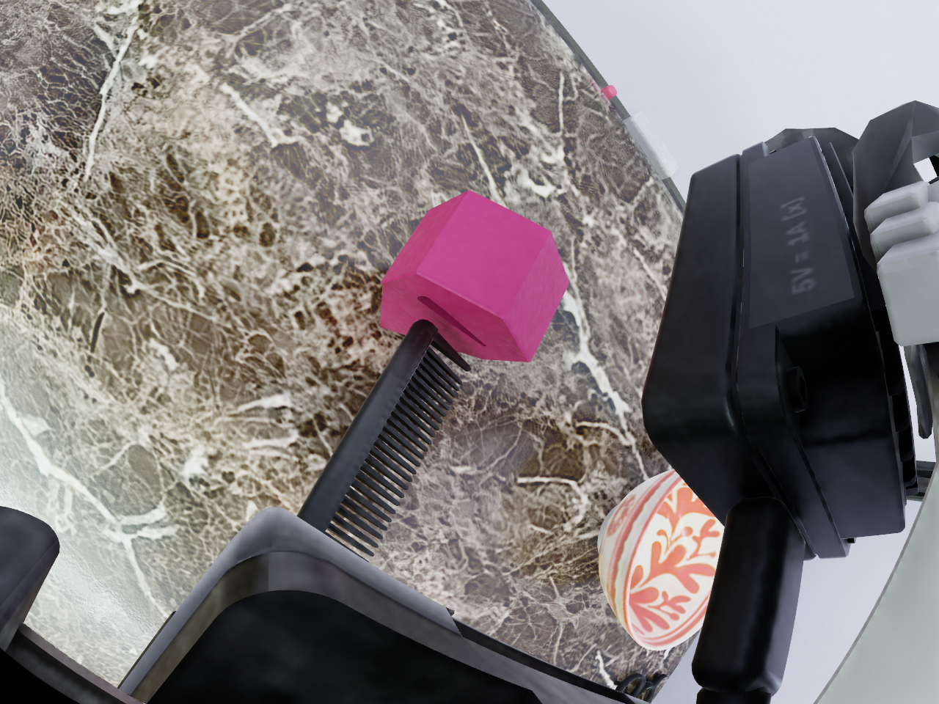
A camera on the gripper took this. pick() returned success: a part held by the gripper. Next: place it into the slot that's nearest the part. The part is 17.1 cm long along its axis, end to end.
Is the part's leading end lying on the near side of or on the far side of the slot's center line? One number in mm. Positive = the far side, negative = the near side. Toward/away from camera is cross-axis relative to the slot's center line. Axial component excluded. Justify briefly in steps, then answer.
Leading end at (446, 342), slot at (453, 322)
Gap along the axis ≈ 6.9 mm
Pushed straight in, it lands at (456, 325)
Its miss has a component of 1.4 px to the far side
Scale that way ≈ 0.91 px/mm
Offset = 1.4 / 0.91 = 1.5 mm
Answer: 1.5
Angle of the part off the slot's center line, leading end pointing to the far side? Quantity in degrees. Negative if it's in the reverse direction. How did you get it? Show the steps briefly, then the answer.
If it were straight, the part would be seen about 75° from end-on
It's seen about 52° from end-on
Its rear end leans 75 - 52 = 23° to the near side, so its leading end points to the far side
Answer: 23
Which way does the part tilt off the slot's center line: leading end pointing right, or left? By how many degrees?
Left, 1 degree
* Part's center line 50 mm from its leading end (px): (376, 473)
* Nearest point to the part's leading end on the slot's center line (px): (443, 340)
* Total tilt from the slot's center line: 23 degrees
